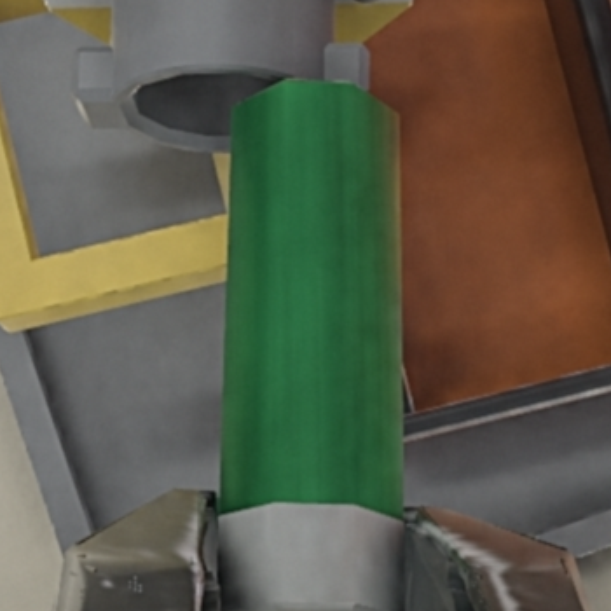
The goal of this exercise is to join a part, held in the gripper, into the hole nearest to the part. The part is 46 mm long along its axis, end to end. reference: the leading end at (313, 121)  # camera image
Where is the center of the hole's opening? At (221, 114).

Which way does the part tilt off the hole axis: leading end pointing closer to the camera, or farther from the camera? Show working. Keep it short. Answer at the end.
If it were straight, the part would be seen about 68° from end-on
It's seen about 58° from end-on
Its tail end leans 68 - 58 = 10° closer to the camera, so its leading end points farther from the camera
Answer: farther
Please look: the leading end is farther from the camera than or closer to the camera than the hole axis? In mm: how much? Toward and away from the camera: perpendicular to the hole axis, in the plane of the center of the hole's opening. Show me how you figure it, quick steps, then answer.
Leading end at (313, 121), hole at (221, 114)
Gap along the axis ≈ 2.2 mm
Pushed straight in, it lands at (313, 96)
Its miss has a component of 19.5 px closer to the camera
Scale that way ≈ 4.49 px/mm
Offset = 19.5 / 4.49 = 4.3 mm
Answer: closer, 4.3 mm
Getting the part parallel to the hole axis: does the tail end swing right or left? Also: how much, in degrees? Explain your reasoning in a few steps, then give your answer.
Leading end at (313, 121)
30 mm back along its center line: (309, 455)
If it were straight, that would be at (310, 469)
The difference has a component of 2.7 px left
At about 12.41 px/mm, that's 2.7 / 12.41 = 0.2 mm
Its tail end leans asin(0.2 / 30) = 0° that way
Answer: 0°
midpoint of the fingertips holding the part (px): (306, 533)
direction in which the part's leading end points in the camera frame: [0.02, -0.95, 0.31]
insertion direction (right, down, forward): [0.01, -0.99, 0.14]
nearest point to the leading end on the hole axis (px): (221, 138)
